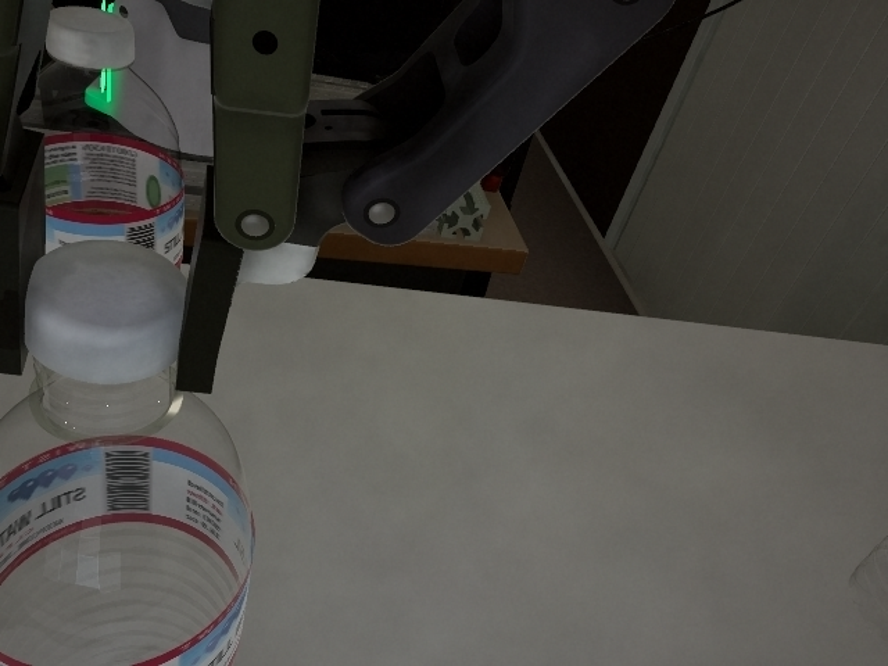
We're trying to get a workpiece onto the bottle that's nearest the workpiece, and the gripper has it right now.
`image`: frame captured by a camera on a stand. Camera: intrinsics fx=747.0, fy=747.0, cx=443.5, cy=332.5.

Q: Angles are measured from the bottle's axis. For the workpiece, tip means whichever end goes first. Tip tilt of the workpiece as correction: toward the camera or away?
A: As correction, the tip should be tilted 3.9° toward the camera.
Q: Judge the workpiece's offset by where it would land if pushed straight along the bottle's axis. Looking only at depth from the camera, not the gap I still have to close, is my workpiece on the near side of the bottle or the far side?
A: It's on the far side.
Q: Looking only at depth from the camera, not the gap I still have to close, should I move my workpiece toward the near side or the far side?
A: Toward the near side.
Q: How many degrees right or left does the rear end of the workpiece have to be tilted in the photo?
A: 3.5° left.
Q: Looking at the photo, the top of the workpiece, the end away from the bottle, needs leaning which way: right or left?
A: left
